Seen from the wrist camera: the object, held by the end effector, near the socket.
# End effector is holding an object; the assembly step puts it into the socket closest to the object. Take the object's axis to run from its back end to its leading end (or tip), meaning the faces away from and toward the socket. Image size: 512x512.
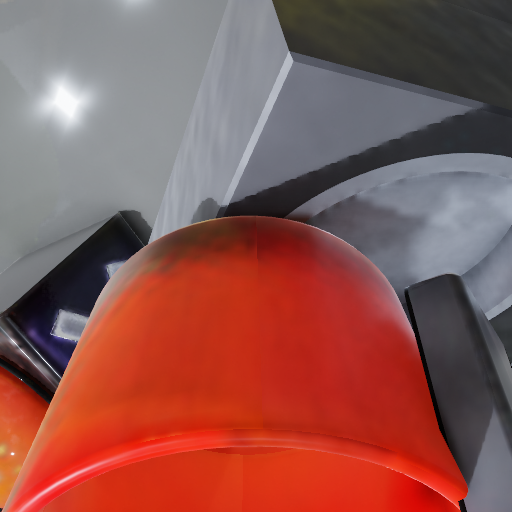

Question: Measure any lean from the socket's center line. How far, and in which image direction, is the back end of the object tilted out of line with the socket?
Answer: 2° to the left
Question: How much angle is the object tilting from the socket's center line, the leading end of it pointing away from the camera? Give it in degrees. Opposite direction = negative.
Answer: 21
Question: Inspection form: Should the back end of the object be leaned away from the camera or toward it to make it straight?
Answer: The back end should be leaned 21° away from the camera.
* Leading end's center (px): (247, 346)
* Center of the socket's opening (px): (397, 282)
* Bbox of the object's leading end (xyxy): [94, 212, 398, 446]
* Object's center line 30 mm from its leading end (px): (248, 500)
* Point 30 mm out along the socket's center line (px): (456, 436)
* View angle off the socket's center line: 58°
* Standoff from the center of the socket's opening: 0.90 cm
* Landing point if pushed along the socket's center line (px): (240, 303)
